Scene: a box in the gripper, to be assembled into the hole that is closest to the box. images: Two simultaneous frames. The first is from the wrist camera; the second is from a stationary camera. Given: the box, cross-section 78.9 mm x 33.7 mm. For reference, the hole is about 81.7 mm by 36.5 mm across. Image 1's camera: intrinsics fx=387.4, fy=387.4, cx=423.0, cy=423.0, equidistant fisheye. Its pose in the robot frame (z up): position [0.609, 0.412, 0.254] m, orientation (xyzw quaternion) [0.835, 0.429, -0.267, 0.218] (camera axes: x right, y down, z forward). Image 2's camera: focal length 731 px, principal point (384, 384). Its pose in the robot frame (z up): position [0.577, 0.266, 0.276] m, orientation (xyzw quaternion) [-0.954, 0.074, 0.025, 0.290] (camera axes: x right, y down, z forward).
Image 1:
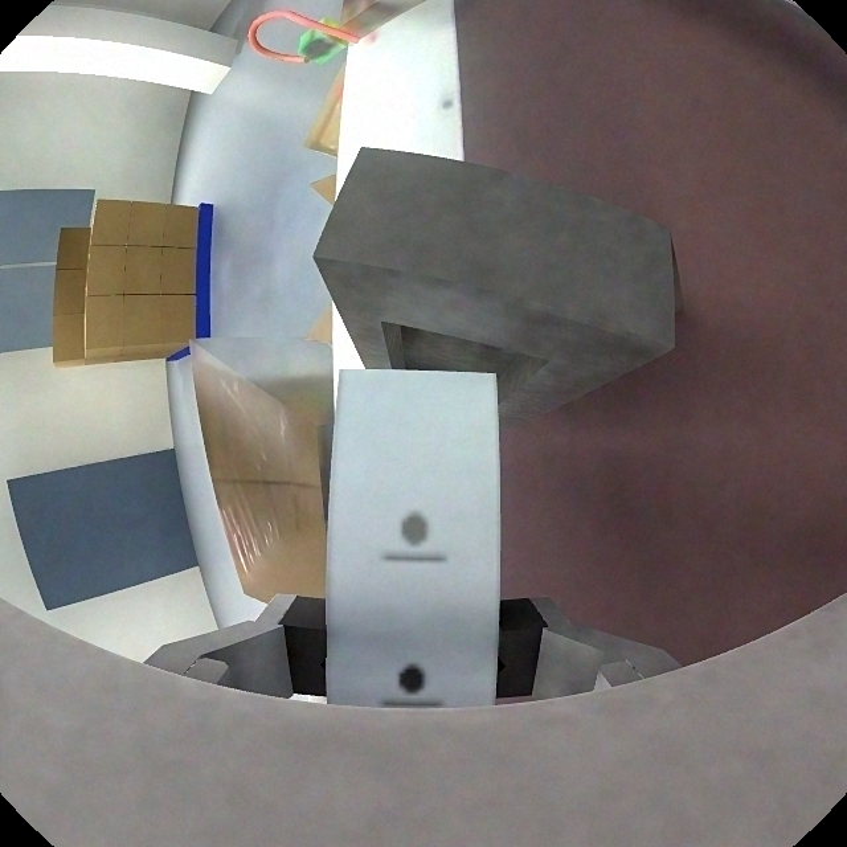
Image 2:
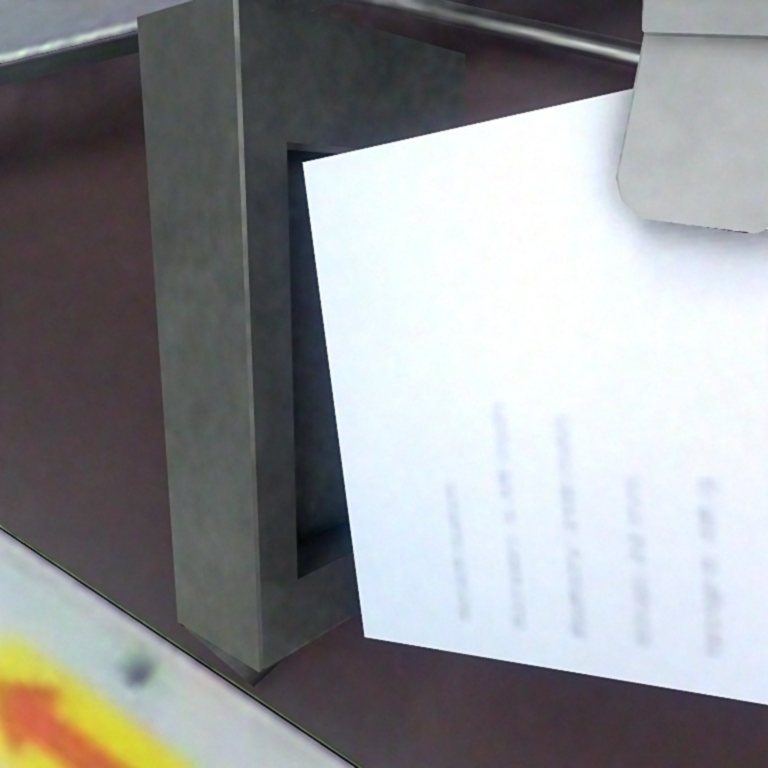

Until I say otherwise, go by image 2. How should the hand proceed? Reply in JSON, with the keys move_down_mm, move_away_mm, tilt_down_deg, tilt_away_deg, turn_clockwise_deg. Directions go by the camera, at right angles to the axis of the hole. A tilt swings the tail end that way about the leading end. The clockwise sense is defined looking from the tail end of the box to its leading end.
{"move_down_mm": -4.7, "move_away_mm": 6.8, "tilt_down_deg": 12, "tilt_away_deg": -9, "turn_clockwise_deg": 0}

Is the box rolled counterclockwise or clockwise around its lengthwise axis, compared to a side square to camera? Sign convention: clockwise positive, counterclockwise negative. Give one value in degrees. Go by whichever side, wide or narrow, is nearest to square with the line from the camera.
-10

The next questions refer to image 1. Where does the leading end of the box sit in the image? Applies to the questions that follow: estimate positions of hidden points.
(415, 422)

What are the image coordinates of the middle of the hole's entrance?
(449, 384)

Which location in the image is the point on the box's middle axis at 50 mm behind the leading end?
(411, 587)

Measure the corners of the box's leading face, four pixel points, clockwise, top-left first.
(339, 368), (496, 373), (454, 450), (372, 448)

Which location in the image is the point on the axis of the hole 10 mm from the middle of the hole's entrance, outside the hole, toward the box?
(442, 415)

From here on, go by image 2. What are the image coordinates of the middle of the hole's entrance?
(359, 361)

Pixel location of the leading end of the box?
(385, 391)

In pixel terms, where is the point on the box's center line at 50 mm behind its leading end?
(677, 382)

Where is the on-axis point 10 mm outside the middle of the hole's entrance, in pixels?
(398, 368)

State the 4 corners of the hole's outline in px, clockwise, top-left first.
(286, 141), (418, 154), (413, 521), (297, 579)

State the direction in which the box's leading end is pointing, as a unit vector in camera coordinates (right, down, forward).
[-0.87, 0.03, 0.50]

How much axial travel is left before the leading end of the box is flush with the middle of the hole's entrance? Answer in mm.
13.5 mm

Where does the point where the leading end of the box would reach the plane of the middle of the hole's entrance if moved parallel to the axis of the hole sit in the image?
(332, 380)

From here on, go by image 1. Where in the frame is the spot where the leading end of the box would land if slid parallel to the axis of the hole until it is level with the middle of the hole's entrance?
(424, 380)
